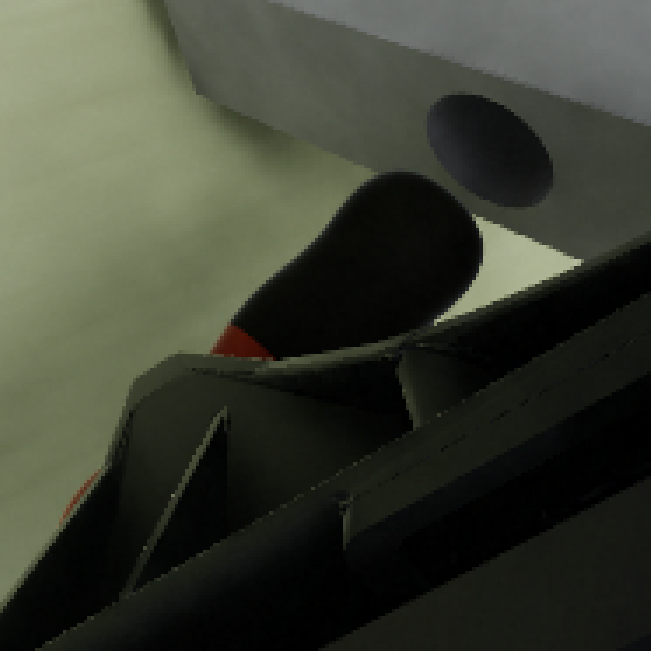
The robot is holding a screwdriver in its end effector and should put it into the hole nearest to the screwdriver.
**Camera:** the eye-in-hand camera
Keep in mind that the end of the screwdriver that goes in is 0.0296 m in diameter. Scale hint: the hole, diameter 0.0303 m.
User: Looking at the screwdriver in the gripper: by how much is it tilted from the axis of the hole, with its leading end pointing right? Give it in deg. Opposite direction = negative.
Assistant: 2
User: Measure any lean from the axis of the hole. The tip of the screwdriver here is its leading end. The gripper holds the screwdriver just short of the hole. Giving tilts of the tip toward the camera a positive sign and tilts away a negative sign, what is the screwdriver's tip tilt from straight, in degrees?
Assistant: +11°
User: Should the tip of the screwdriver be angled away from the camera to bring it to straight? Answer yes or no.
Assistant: yes
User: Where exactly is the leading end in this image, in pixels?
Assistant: [444, 203]
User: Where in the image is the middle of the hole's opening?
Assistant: [487, 152]
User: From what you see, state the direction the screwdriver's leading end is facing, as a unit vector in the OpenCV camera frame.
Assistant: [0.69, -0.69, 0.23]
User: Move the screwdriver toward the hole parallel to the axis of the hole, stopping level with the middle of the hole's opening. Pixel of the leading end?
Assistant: [488, 153]
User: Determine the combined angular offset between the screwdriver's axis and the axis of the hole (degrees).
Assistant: 11
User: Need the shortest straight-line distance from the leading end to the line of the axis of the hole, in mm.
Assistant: 0.3
